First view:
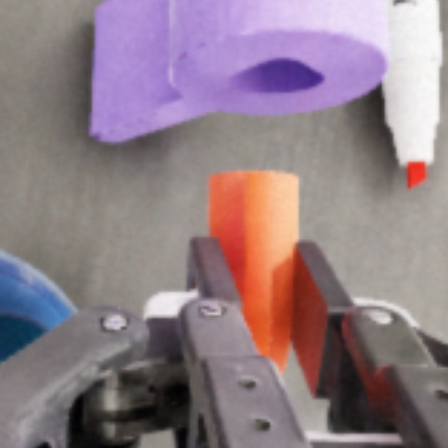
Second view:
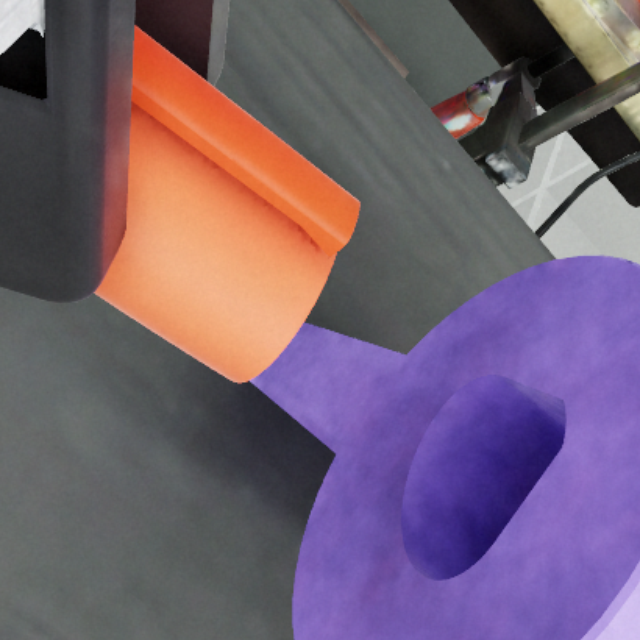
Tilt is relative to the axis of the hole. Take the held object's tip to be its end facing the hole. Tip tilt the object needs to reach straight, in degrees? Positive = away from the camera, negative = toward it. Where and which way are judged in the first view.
+3°
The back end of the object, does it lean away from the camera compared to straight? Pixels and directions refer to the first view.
Yes
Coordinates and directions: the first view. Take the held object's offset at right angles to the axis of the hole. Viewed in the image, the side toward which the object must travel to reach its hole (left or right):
Right
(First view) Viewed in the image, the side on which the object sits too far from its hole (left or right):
Left
